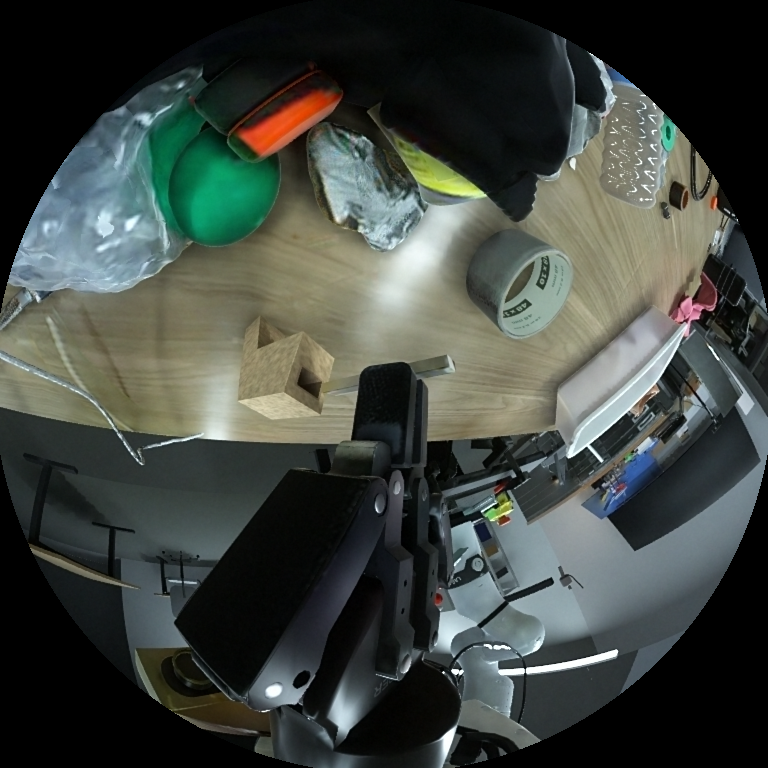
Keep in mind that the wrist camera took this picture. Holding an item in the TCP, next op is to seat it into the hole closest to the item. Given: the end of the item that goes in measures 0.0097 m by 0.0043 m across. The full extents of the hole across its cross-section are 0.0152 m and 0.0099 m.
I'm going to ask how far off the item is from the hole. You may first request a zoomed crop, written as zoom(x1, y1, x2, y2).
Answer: zoom(270, 330, 370, 430)
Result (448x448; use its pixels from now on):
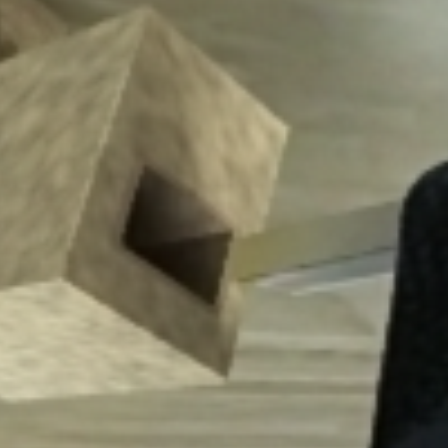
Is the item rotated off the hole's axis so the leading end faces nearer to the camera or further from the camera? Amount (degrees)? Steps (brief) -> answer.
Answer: Leading end at [261, 268]
10 mm back along its center line: [340, 251]
If it were straight, that would be at [337, 256]
The difference has a component of 3.4 px further from the camera
At about 6.13 px/mm, that's 3.4 / 6.13 = 0.6 mm
Its tail end leans asin(0.6 / 10) = 3° that way, so its leading end points nearer to the camera
Answer: 3° nearer
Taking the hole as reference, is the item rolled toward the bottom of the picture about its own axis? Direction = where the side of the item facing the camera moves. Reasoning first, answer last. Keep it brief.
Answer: Across its leading end, its midline runs from [260, 248] to [261, 289]
Matched to the hole, that would run from [264, 250] to [257, 287]
So it's rolled about 16° toward the bottom of the picture
Answer: Yes
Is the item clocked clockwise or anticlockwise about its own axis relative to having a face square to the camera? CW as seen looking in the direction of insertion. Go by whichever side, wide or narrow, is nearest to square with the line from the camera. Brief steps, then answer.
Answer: Across its leading end, its midline runs from [260, 248] to [261, 289]
Square to the camera, that would run from [256, 248] to [265, 289]
So it's rolled about 19° clockwise
Answer: Clockwise
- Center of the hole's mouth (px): [179, 236]
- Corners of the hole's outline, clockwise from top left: [144, 163], [234, 230], [214, 307], [119, 244]
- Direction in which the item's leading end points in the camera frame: [-0.88, 0.18, 0.43]
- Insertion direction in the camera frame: [-0.87, 0.13, 0.48]
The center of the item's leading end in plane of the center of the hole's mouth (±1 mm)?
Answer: No
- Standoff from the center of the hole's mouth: 11.5 mm
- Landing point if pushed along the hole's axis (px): [182, 281]
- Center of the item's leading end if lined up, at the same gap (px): [257, 221]
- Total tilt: 4°
